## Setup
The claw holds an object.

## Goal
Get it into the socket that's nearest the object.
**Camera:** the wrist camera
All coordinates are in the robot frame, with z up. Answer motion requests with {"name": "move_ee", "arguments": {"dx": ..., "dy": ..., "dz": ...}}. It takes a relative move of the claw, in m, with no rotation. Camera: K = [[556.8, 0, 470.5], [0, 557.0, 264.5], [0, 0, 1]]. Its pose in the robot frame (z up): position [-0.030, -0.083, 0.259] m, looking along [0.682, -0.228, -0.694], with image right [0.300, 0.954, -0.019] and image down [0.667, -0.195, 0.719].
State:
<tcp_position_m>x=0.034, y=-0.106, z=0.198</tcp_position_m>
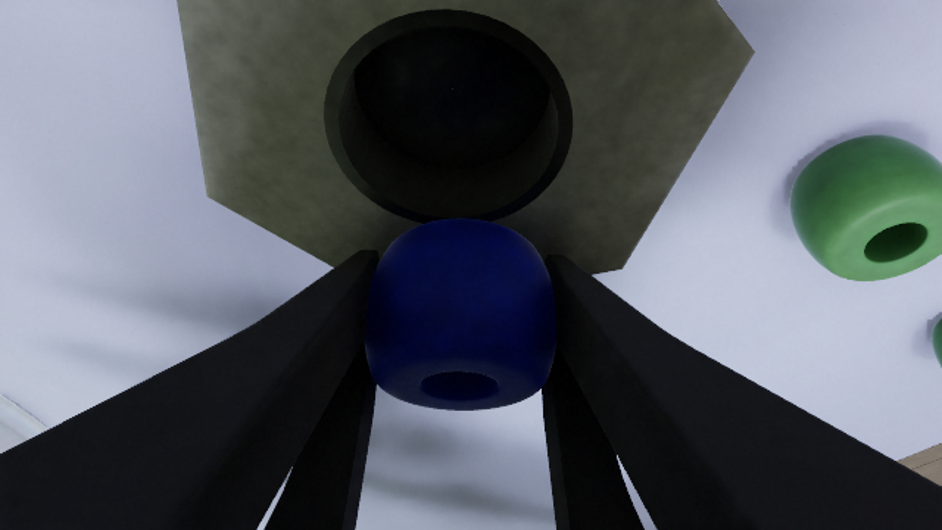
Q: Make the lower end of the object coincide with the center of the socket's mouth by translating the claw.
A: {"name": "move_ee", "arguments": {"dx": -0.020, "dy": 0.004, "dz": -0.004}}
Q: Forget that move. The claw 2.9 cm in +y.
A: {"name": "move_ee", "arguments": {"dx": 0.000, "dy": 0.029, "dz": 0.000}}
